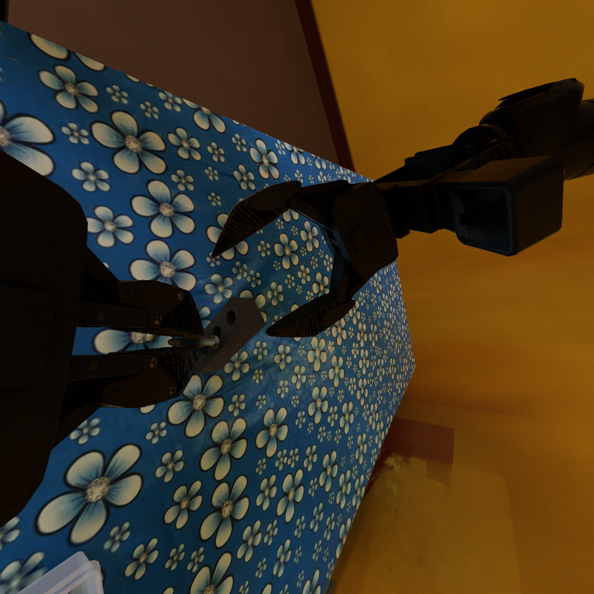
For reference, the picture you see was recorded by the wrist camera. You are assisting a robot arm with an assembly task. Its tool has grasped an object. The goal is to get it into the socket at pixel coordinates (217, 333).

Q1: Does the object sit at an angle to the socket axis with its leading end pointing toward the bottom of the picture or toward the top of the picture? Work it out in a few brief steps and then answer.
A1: Leading end at x=215, y=341
30 mm back along its center line: x=187, y=341
If it were straight, that would be at x=181, y=345
The difference has a component of 3.4 px toward the top of the picture
At about 1.33 px/mm, that's 3.4 / 1.33 = 2.6 mm
Its back end leans asin(2.6 / 30) = 5° that way, so its leading end points toward the bottom of the picture
=> Down

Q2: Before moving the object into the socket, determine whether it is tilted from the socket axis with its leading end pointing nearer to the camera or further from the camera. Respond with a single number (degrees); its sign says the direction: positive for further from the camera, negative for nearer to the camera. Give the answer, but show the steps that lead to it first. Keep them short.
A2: If it were straight, the object would be seen about 57° from end-on
It's seen about 43° from end-on
Its back end leans 57 - 43 = 14° nearer to the camera, so its leading end points further from the camera
=> 14

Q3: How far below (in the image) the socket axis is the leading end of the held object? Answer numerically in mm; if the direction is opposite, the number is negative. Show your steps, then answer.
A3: Leading end at x=215, y=341, socket at x=217, y=333
Gap along the axis ≈ 6.6 mm
Pushed straight in, it lands at x=222, y=341
Its miss has a component of 8.5 px toward the bottom of the picture
Scale that way ≈ 1.13 px/mm
Offset = 8.5 / 1.13 = 7.5 mm
=> 7.5

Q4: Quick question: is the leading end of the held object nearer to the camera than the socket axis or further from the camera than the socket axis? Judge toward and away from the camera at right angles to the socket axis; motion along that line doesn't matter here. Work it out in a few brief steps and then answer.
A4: Leading end at x=215, y=341, socket at x=217, y=333
Gap along the axis ≈ 6.6 mm
Pushed straight in, it lands at x=222, y=341
Its miss has a component of 4.8 px nearer to the camera
Scale that way ≈ 0.66 px/mm
Offset = 4.8 / 0.66 = 7.3 mm
=> Nearer
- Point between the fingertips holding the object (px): x=197, y=341
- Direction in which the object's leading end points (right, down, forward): [0.42, 0.16, 0.89]
